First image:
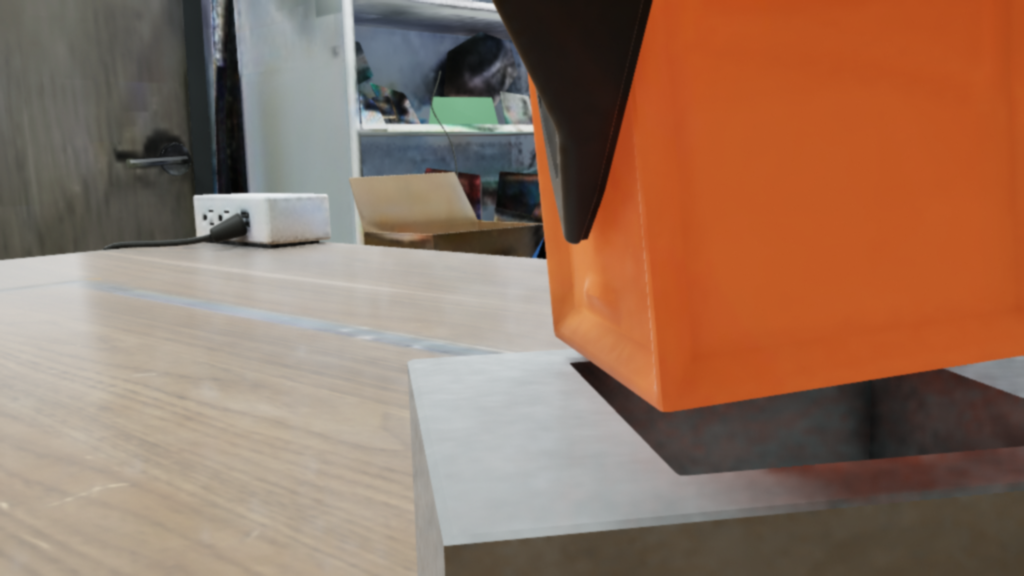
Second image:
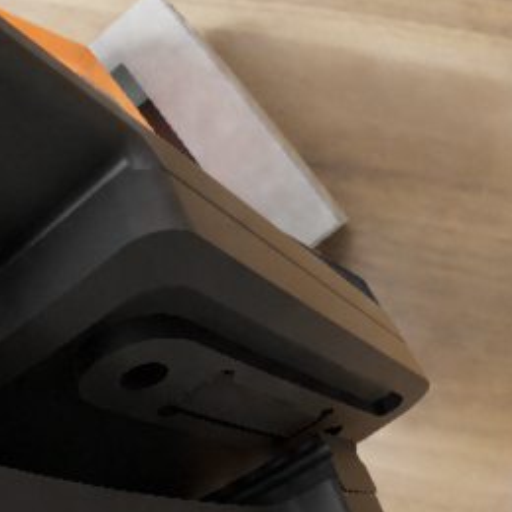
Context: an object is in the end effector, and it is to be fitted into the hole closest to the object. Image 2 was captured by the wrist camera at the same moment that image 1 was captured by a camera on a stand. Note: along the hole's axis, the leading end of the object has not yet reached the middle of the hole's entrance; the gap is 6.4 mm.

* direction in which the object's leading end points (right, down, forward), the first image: [0.11, 0.99, 0.14]
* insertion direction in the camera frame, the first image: [0.03, 0.99, 0.15]
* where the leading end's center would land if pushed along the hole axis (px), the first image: [771, 384]
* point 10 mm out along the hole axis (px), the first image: [800, 324]
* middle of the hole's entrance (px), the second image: [99, 212]
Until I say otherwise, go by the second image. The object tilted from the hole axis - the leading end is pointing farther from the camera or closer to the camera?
closer
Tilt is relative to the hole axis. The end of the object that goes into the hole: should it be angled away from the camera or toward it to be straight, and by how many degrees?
Away from the camera, 4°
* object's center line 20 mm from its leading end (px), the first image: [762, 206]
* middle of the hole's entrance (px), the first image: [799, 393]
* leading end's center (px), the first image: [771, 342]
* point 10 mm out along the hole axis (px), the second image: [82, 212]
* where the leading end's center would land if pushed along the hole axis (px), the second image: [83, 198]
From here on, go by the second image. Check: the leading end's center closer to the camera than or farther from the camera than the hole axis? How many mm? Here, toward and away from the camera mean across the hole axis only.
4.8 mm farther
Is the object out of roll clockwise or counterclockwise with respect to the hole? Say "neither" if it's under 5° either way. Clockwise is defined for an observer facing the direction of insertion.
neither
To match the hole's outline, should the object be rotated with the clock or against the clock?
with
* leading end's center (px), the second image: [72, 197]
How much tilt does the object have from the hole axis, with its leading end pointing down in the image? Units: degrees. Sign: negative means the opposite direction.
-1
